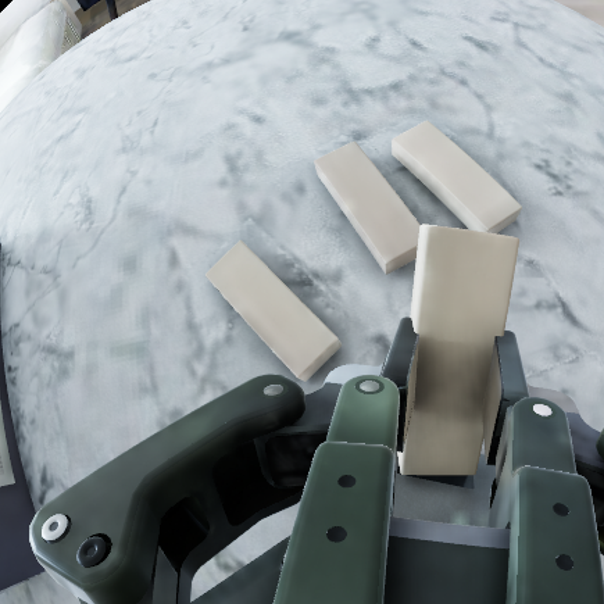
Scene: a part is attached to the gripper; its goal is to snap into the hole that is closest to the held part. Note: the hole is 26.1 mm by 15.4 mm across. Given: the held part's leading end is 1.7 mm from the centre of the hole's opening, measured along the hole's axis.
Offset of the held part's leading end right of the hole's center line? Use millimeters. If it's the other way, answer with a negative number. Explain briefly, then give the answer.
Leading end at (435, 463), hole at (436, 468)
Gap along the axis ≈ 1.7 mm
Pushed straight in, it lands at (434, 467)
Its miss has a component of 2.0 px left
Scale that way ≈ 2.95 px/mm
Offset = 2.0 / 2.95 = 0.7 mm
Final answer: -0.7
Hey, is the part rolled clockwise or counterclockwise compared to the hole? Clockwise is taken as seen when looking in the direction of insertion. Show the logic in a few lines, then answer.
Across its leading end, its midline runs from (398, 463) to (471, 463)
Matched to the hole, that would run from (398, 459) to (472, 467)
So it's rolled about 11° counterclockwise
Final answer: counterclockwise
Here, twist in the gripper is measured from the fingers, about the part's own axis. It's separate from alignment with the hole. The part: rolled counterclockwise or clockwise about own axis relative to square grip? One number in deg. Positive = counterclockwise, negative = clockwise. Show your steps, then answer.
Across its leading end, its midline runs from (398, 463) to (471, 463)
Square in the fingers, that would run from (398, 458) to (472, 468)
So it's rolled about 12° counterclockwise
Final answer: 12
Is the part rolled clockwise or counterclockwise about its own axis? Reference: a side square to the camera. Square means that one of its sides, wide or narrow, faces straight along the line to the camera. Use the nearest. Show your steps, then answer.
Across its leading end, its midline runs from (398, 463) to (471, 463)
Square to the camera, that would run from (398, 458) to (472, 469)
So it's rolled about 14° counterclockwise
Final answer: counterclockwise
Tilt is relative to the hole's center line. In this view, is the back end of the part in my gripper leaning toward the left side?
Yes
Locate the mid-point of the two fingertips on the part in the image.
(453, 352)
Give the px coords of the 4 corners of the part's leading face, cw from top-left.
(396, 451), (466, 452), (476, 476), (400, 476)
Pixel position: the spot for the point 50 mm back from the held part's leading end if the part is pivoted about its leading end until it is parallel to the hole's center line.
(476, 321)
